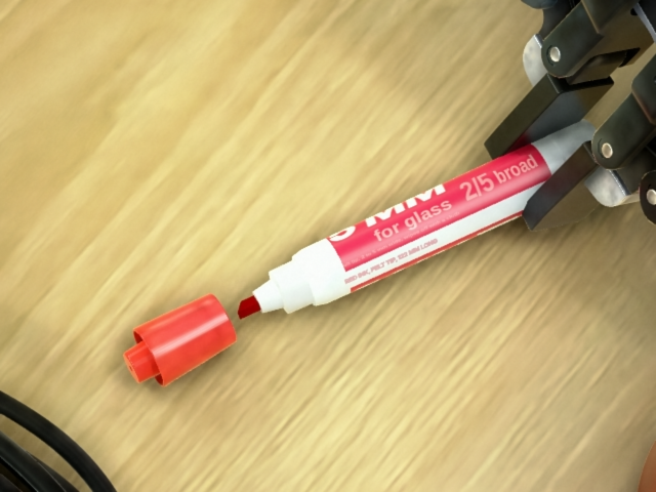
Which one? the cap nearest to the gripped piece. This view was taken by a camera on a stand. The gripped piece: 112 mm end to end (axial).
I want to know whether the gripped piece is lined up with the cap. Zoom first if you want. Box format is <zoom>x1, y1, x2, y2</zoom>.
<zoom>180, 210, 350, 380</zoom>
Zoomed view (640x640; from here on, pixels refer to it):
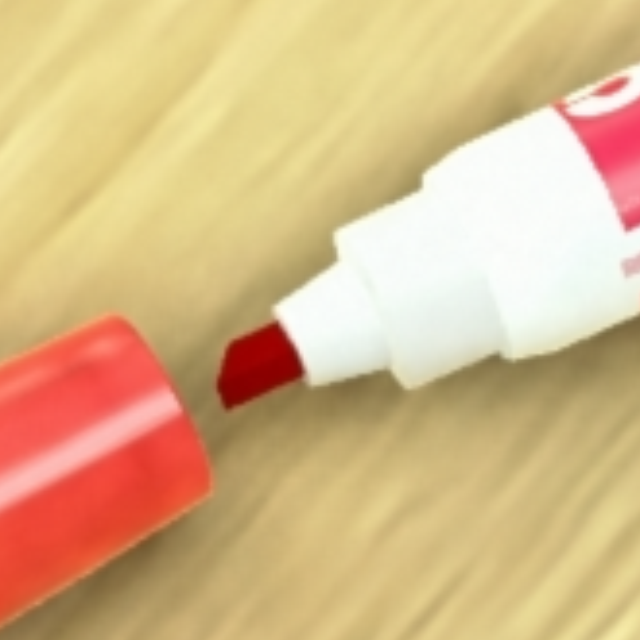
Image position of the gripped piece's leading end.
(214,390)
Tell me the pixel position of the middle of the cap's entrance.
(162,403)
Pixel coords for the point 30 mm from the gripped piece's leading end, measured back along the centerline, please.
(587,219)
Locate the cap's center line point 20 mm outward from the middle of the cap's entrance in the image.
(400,274)
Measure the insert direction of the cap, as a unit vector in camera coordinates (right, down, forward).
[-0.86, 0.47, -0.23]
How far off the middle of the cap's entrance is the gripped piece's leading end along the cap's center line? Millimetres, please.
3.4 mm
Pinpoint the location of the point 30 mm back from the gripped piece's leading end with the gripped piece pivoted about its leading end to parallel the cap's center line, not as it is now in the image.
(570,196)
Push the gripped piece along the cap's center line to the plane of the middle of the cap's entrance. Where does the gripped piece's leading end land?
(174,412)
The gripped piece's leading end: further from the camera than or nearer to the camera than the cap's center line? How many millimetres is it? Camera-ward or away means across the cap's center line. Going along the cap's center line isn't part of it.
Nearer, 2.7 mm
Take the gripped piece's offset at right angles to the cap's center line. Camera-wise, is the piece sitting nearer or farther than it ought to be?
nearer
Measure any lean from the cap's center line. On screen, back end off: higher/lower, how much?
Lower, 4°
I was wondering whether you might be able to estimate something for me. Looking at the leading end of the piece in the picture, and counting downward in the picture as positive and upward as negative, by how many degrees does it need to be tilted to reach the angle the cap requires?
+4°
